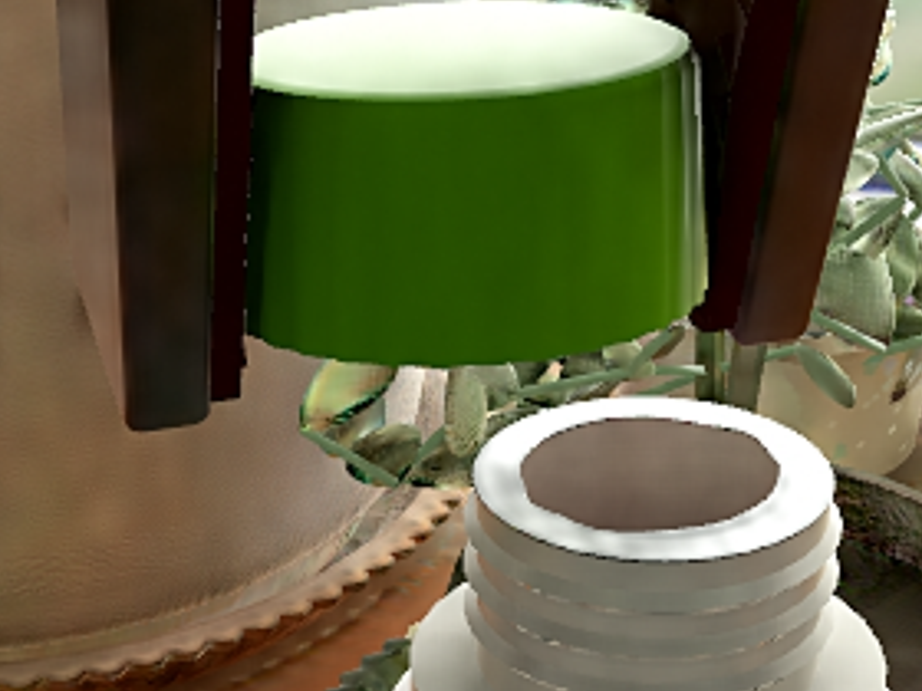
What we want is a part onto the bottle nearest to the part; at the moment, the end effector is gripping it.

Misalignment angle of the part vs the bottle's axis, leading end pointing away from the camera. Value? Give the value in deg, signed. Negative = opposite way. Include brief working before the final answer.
If it were straight, the part would be seen about 67° from end-on
It's seen about 73° from end-on
Its back end leans 73 - 67 = 6° away from the camera, so its leading end points towards the camera
Final answer: -6

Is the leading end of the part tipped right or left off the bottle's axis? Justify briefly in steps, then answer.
Leading end at [465, 291]
10 mm back along its center line: [459, 141]
If it were straight, that would be at [465, 146]
The difference has a component of 6.7 px left
At about 15.64 px/mm, that's 6.7 / 15.64 = 0.4 mm
Its back end leans asin(0.4 / 10) = 2° that way, so its leading end points right
Final answer: Right

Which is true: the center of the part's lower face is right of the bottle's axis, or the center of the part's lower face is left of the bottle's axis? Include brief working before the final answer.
Leading end at [465, 291], bottle at [652, 473]
Gap along the axis ≈ 15.7 mm
Pushed straight on, it lands at [466, 503]
Its miss has a component of 185.9 px left
Scale that way ≈ 14.51 px/mm
Offset = 185.9 / 14.51 = 12.8 mm
Final answer: Left

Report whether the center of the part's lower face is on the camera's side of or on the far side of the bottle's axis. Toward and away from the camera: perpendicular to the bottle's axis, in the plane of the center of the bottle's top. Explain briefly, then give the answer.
Leading end at [465, 291], bottle at [652, 473]
Gap along the axis ≈ 15.7 mm
Pushed straight on, it lands at [466, 503]
Its miss has a component of 32.9 px towards the camera
Scale that way ≈ 6.65 px/mm
Offset = 32.9 / 6.65 = 4.9 mm
Final answer: Camera's side
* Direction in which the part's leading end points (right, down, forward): [0.04, 0.94, 0.35]
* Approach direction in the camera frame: [0.00, 0.89, 0.45]
